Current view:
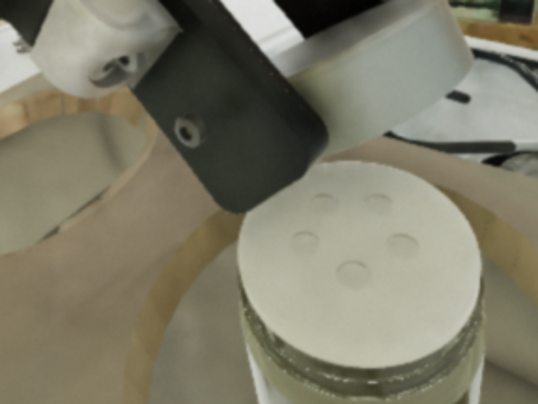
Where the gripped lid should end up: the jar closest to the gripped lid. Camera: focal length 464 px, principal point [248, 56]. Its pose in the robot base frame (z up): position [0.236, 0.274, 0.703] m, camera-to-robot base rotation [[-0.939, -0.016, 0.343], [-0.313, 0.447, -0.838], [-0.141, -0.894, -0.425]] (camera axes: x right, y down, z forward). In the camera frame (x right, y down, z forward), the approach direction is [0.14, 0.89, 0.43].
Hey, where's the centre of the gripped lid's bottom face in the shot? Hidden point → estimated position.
[353, 104]
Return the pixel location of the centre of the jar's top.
[351, 232]
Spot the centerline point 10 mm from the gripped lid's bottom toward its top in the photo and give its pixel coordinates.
[329, 57]
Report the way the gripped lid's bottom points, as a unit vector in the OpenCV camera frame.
[0.45, 0.89, 0.06]
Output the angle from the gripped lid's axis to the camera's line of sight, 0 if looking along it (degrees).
75.5 deg
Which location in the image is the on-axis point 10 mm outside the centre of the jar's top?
[348, 186]
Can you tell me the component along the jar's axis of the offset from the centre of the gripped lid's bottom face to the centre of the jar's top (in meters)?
0.015 m
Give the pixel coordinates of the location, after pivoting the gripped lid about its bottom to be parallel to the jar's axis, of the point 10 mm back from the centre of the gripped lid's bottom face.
[350, 57]
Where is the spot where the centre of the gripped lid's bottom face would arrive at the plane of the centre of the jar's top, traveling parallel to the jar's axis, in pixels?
[356, 166]
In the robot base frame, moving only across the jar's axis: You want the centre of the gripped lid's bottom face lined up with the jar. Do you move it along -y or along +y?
+y
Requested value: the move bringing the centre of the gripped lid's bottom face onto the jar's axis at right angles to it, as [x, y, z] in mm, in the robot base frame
[-1.2, 17.1, 0.0]
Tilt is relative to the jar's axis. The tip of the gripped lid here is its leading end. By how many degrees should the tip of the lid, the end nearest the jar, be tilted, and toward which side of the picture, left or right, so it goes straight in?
22.4° to the left
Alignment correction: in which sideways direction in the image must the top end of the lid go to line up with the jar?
Right
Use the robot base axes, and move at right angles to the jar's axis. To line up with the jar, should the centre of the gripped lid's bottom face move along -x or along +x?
-x
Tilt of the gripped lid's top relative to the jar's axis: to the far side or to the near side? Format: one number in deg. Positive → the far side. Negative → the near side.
+16.8
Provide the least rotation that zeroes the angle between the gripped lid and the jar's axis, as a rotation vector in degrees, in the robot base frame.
[-12, -25, 0]
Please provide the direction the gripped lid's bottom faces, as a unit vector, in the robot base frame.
[-0.42, 0.20, -0.89]
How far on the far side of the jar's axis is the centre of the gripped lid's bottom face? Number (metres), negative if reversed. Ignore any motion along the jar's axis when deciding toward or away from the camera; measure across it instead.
+0.017
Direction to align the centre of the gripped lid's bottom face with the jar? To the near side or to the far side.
Near side
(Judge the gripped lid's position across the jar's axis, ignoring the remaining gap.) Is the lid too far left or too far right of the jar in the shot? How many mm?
Right, 2 mm
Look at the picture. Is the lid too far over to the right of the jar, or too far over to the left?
right
